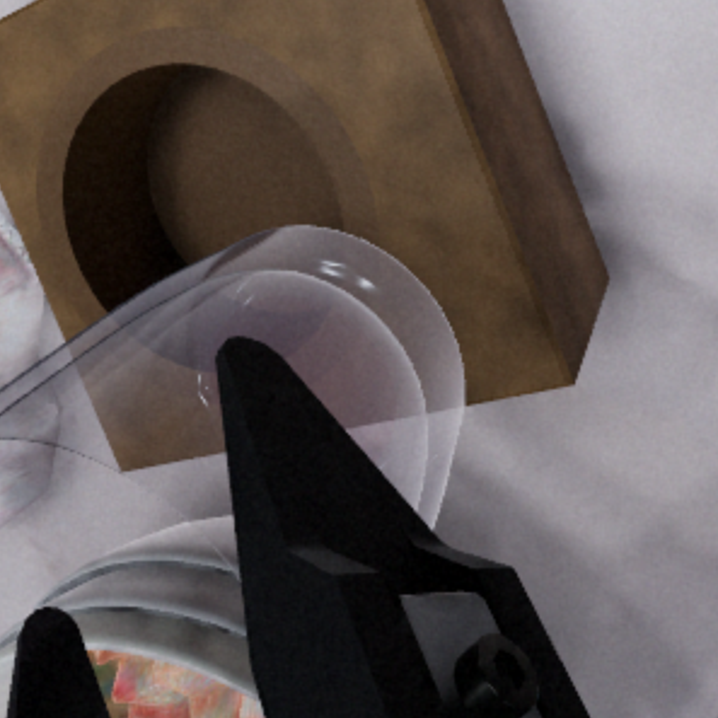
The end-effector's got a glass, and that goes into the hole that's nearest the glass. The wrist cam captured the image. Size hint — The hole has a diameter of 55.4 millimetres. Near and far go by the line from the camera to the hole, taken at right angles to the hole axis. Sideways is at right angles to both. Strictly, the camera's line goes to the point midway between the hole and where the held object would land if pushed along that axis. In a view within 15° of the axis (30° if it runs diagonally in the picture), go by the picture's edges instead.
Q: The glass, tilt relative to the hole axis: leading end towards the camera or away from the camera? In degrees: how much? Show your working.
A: Leading end at (321, 363)
50 mm back along its center line: (167, 552)
If it were straight, that would be at (157, 546)
The difference has a component of 3.8 px towards the camera
At about 6.03 px/mm, that's 3.8 / 6.03 = 0.6 mm
Its back end leans asin(0.6 / 50) = 1° that way, so its leading end points away from the camera
Answer: away, 1 degree

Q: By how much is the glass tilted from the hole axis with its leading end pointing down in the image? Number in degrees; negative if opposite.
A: -1

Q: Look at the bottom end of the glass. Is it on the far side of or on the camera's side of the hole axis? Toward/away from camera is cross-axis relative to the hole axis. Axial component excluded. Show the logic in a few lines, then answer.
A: Leading end at (321, 363), hole at (194, 223)
Gap along the axis ≈ 0.7 mm
Pushed straight in, it lands at (323, 361)
Its miss has a component of 16.0 px towards the camera
Scale that way ≈ 4.88 px/mm
Offset = 16.0 / 4.88 = 3.3 mm
Answer: camera's side
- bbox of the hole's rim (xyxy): [62, 64, 344, 374]
